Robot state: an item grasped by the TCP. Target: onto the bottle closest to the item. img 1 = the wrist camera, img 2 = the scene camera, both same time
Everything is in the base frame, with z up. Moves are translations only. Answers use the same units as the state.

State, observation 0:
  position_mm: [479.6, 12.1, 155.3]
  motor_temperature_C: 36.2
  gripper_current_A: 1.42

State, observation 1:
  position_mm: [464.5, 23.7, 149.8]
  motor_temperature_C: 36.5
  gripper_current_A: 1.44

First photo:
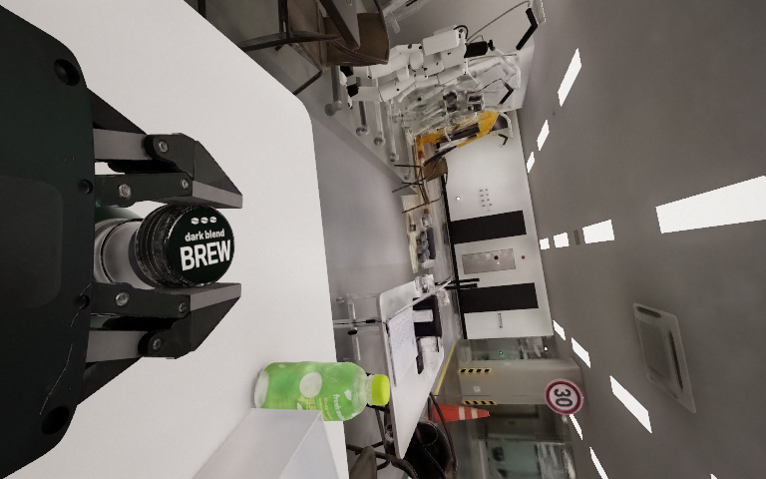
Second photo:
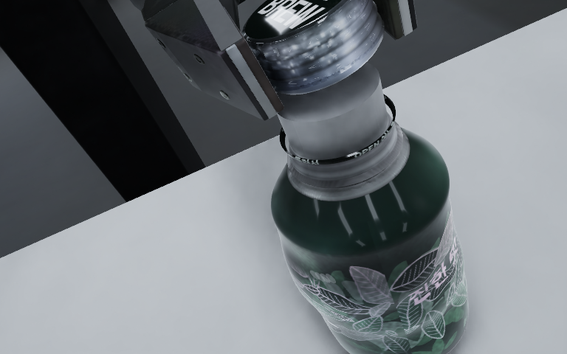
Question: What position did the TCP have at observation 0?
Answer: [479.6, 12.1, 155.3]
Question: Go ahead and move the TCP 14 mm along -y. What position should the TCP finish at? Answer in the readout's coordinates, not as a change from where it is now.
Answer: [464.5, 9.7, 149.8]
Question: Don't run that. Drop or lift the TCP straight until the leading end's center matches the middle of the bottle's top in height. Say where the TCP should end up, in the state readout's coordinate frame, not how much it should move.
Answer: [464.5, 23.7, 140.6]
